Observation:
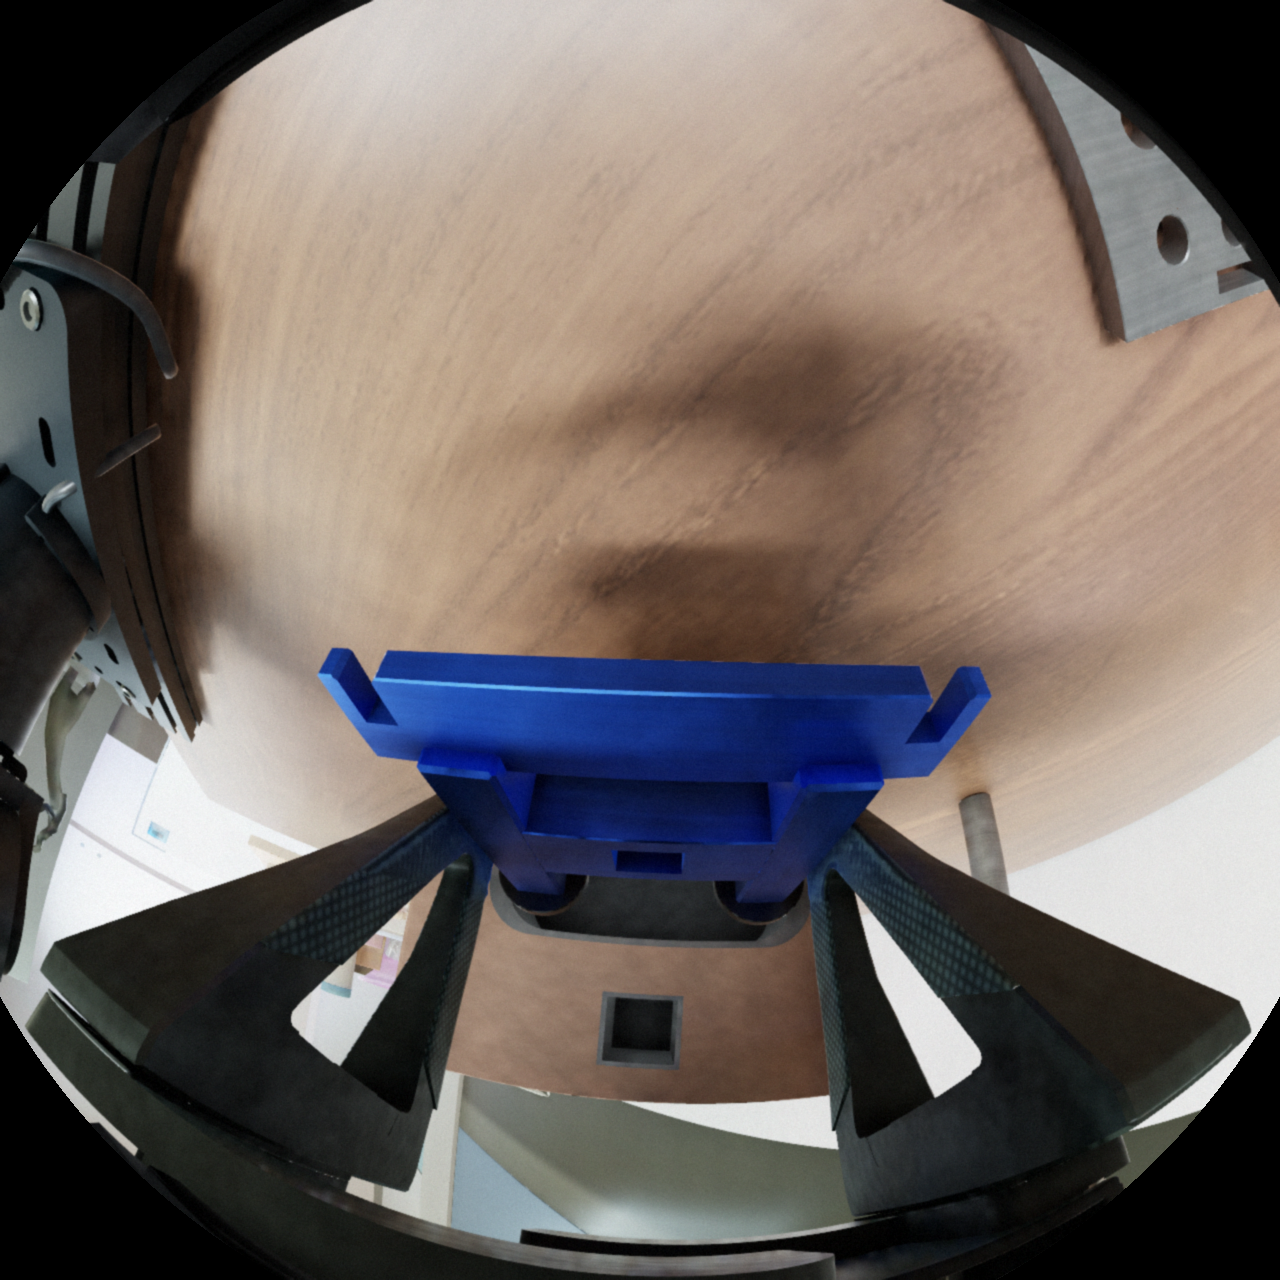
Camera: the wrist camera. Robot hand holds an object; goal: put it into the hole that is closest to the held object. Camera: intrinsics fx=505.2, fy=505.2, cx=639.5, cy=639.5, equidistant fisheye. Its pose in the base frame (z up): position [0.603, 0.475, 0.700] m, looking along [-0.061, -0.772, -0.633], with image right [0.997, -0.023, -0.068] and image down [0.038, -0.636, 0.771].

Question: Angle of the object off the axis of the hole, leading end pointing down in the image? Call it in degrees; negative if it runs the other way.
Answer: 3.7
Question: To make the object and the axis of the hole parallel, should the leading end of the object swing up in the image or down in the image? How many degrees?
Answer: Up, 3.7°
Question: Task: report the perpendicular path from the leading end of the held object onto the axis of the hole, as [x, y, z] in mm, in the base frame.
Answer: [-0.2, 0.0, 0.6]
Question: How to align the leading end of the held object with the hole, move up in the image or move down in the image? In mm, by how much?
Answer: Down, 0.6 mm
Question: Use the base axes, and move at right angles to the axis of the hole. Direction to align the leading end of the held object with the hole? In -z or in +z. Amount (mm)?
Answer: +z, 0.6 mm
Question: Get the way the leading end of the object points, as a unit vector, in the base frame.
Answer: [0.00, -1.00, 0.06]
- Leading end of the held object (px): [650, 881]
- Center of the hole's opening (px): [649, 894]
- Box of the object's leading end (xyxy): [502, 834, 800, 926]
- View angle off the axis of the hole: 10.6°
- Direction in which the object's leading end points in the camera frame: [0.02, 0.68, 0.73]
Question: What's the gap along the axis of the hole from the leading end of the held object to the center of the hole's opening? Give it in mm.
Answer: Unclear when looking along the axis: about 3 to 18 mm. A look from the side would help.
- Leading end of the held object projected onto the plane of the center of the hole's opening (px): [650, 892]
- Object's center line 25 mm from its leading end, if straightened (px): [650, 856]
